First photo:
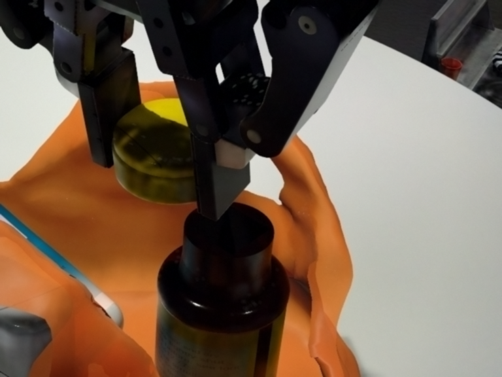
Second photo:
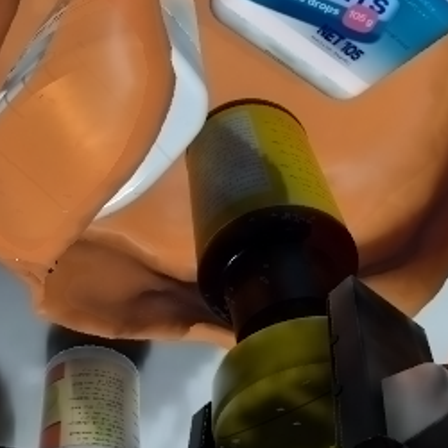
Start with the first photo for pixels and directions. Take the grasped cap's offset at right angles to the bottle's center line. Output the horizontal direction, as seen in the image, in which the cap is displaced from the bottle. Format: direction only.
left

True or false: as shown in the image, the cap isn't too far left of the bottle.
False

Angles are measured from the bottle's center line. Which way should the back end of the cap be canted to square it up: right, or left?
It should be canted right.

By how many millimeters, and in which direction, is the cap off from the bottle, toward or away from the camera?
6.7 mm toward the camera

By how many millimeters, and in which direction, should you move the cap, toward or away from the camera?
6.7 mm away from the camera

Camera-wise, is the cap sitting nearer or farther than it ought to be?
nearer

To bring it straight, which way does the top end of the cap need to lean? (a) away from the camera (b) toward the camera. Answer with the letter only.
a

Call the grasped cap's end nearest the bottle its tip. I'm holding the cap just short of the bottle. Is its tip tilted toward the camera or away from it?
Away from the camera.
